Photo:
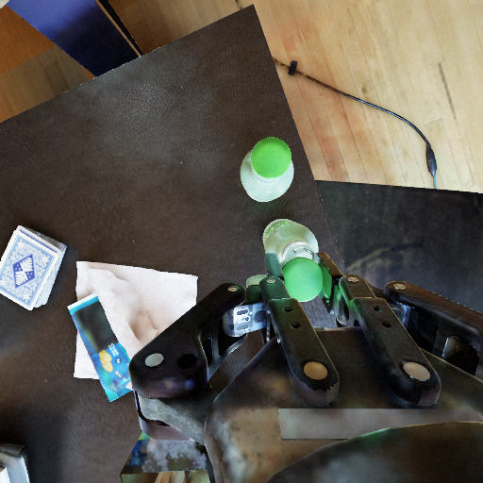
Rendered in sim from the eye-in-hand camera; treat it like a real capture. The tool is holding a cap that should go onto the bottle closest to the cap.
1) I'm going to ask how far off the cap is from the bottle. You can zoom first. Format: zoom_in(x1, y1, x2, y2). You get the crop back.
zoom_in(240, 210, 350, 320)
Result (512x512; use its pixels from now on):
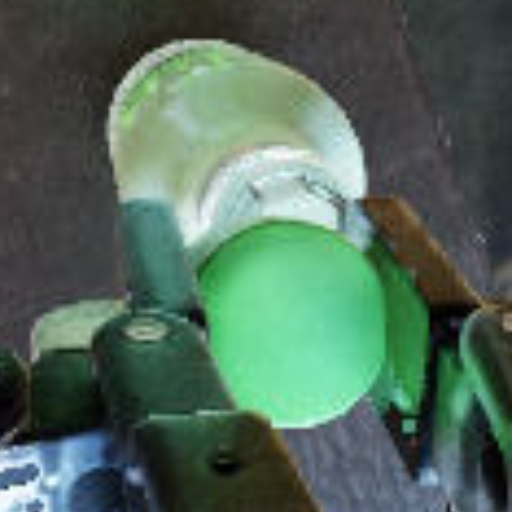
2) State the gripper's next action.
Tilt the cap's rear end 2.6 degrees left and 9.4 degrees down in the image, pivoting on its leading end. Move the cap 7.4 mm right and 5.4 mm up in the image. Then slide it straight on.
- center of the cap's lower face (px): (259, 309)
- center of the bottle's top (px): (302, 255)
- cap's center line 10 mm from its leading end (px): (274, 317)
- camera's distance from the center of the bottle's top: 18.1 cm
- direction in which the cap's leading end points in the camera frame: [0.01, 0.04, 1.00]
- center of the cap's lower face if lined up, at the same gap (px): (315, 271)
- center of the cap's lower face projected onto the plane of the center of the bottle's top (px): (249, 291)
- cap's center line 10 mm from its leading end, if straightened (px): (270, 330)
